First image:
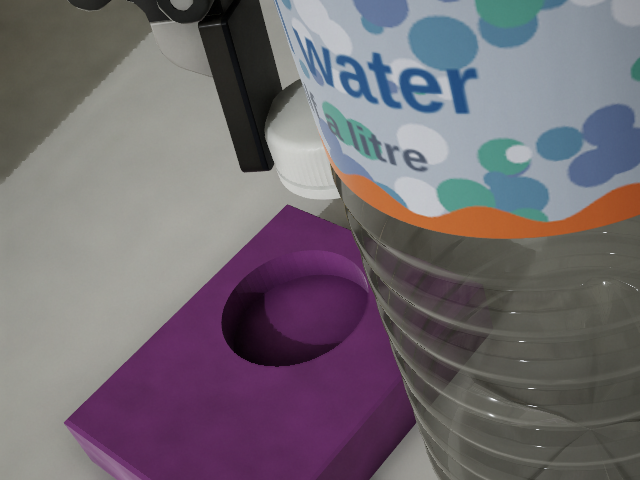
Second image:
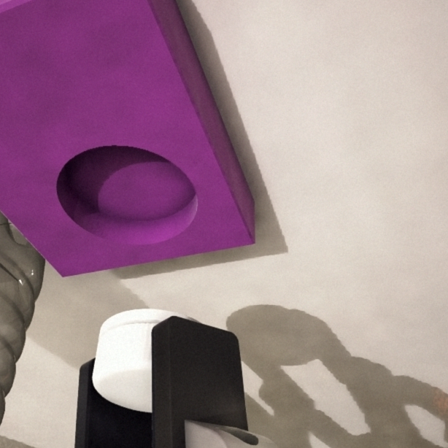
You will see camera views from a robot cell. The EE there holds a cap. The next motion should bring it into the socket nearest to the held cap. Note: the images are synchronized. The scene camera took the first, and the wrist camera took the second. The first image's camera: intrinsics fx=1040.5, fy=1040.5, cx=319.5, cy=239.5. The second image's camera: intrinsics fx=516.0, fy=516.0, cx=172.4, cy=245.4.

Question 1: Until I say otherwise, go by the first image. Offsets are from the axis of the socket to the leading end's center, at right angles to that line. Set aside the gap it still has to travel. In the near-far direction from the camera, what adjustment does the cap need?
Move it nearer the camera.

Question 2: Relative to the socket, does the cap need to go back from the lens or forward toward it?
Forward toward the lens, 15.4 mm.

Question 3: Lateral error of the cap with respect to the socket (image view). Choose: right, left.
Right

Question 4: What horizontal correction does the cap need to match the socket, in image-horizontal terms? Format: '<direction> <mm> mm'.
left 22.8 mm

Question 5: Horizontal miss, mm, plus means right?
22.8 mm
